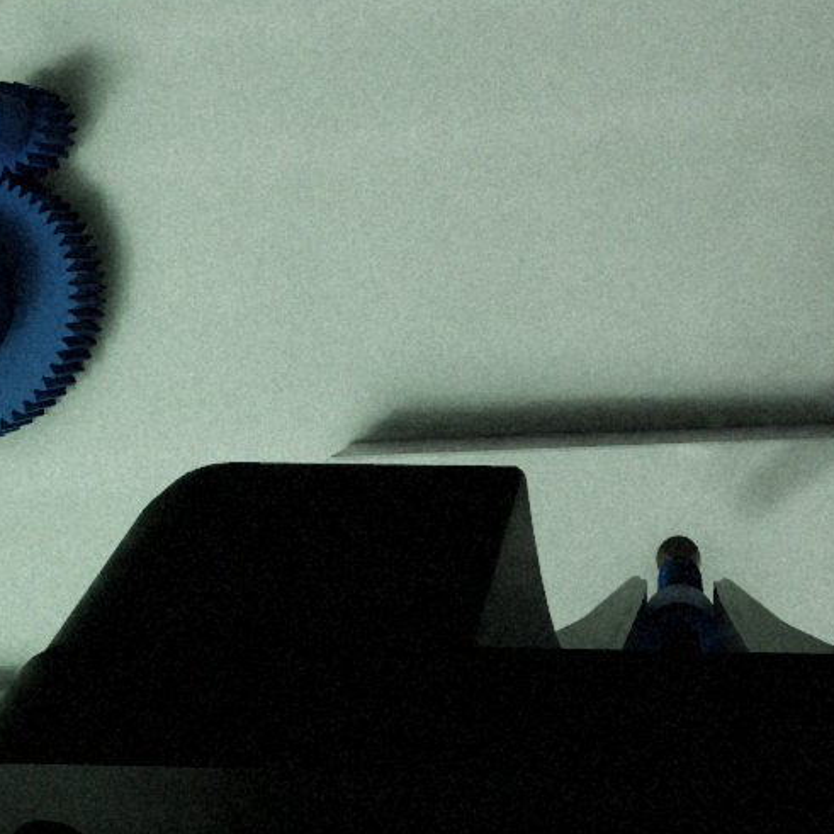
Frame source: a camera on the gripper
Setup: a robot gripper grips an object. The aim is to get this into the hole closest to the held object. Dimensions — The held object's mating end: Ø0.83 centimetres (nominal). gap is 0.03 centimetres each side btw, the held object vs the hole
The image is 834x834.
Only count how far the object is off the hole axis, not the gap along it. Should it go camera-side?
No.
